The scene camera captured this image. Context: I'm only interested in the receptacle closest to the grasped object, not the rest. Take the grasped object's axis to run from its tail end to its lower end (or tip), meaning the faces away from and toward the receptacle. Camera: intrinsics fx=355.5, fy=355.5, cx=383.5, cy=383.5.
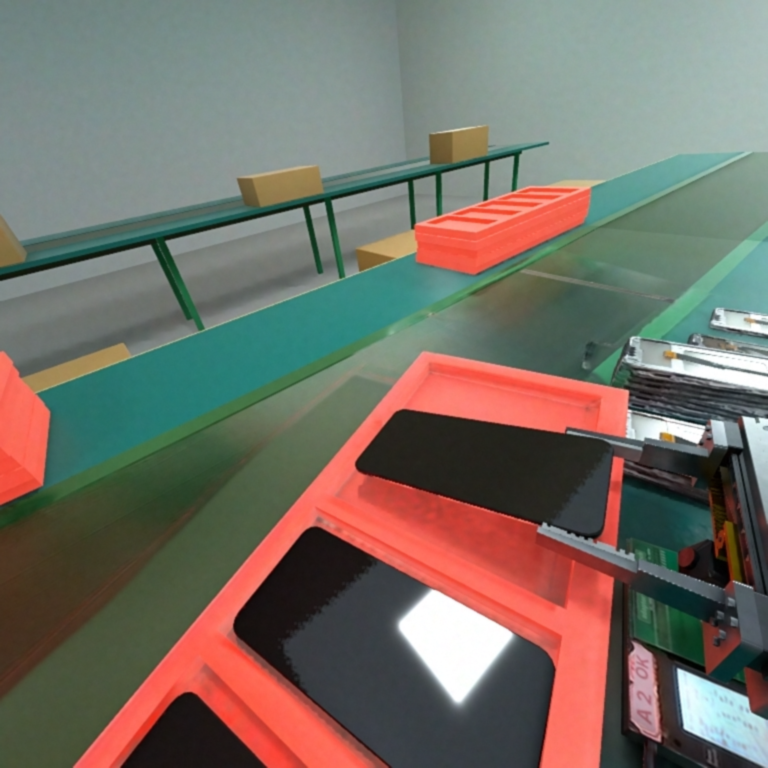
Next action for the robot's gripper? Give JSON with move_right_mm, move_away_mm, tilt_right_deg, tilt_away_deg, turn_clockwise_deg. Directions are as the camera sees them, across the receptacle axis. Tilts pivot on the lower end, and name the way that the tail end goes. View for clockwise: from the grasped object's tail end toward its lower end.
{"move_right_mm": -15.3, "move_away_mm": -10.4, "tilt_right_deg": 9, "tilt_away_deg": -3, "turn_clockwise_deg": 0}

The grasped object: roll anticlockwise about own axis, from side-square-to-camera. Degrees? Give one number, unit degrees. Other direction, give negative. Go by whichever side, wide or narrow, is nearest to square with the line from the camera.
-27
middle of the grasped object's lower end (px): (472, 461)
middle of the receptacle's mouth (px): (450, 489)
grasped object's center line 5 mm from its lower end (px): (471, 456)
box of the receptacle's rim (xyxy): [322, 419, 589, 610]
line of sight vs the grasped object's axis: 45°
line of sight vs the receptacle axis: 38°
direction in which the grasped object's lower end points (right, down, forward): [0.25, 0.83, 0.50]
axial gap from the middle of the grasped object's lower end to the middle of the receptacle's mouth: 20.0 mm
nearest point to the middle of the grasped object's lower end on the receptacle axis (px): (450, 471)
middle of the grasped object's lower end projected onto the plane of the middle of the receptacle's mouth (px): (471, 479)
